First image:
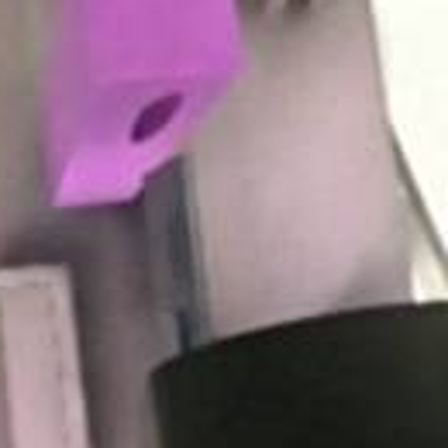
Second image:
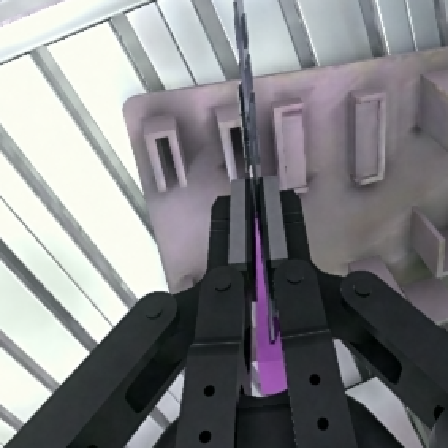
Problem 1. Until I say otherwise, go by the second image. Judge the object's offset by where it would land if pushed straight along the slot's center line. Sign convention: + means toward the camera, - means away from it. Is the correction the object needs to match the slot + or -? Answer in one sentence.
The correction is -.
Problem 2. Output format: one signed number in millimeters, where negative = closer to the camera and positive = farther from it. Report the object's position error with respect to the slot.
-6.2
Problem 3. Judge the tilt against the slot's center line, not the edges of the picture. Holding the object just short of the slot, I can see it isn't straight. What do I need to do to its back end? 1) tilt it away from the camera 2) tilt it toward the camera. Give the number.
2
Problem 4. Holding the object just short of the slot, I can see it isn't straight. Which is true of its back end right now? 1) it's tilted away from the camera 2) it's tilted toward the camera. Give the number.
1
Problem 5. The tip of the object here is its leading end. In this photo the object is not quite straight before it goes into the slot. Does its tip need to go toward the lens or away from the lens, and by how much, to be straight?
Away from the lens, 5°
